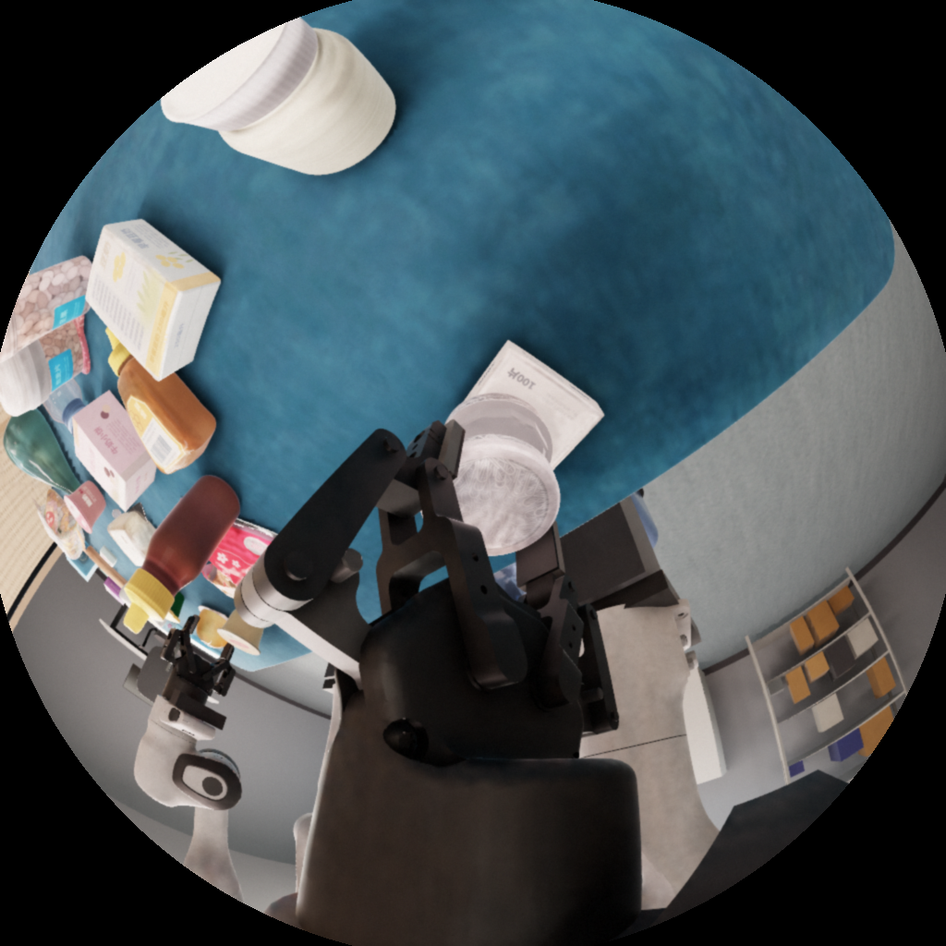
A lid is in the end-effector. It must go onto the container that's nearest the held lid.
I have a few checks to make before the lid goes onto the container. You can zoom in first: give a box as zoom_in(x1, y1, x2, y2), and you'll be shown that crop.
zoom_in(370, 390, 620, 640)
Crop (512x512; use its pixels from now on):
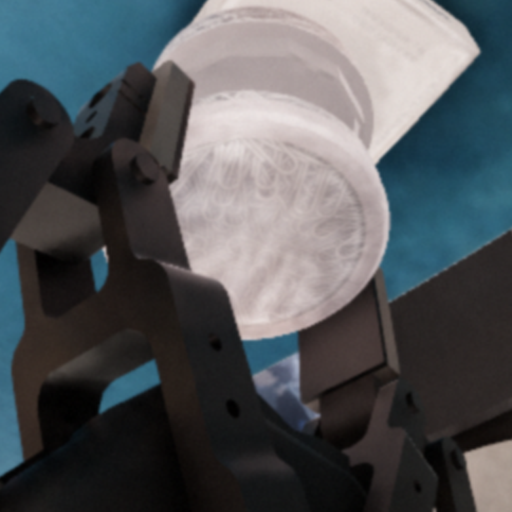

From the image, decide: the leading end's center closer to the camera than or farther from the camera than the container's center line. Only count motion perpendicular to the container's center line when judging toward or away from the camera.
Farther

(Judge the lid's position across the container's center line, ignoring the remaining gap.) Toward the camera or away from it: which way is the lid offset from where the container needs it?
Away

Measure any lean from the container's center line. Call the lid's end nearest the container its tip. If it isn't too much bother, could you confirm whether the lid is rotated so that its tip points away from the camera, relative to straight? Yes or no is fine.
Yes

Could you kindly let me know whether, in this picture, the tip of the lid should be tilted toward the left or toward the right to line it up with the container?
The tip should be tilted toward the right.
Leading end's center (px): [244, 215]
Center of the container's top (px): [256, 147]
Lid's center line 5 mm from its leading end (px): [245, 228]
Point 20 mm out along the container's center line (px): [255, 196]
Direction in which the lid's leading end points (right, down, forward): [0.01, -0.53, 0.84]
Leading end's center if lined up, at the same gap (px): [255, 211]
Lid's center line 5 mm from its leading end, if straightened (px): [244, 229]
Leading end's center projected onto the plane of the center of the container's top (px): [246, 151]
